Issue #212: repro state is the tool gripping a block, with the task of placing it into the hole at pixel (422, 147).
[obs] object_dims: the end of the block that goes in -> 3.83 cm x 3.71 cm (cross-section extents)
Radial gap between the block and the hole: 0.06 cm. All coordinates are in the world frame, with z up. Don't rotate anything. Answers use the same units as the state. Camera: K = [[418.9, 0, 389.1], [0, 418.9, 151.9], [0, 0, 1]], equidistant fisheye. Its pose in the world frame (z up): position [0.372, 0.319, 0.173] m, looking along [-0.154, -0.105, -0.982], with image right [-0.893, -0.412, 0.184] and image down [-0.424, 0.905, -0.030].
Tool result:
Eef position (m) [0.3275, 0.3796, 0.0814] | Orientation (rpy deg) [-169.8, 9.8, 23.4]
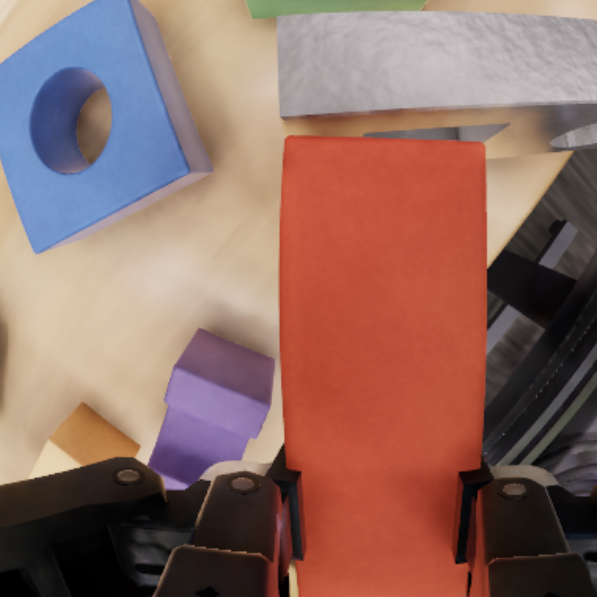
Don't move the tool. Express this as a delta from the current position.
[0.0000, 0.0000, 0.0000]
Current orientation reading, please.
[-169.8, 9.8, 23.4]
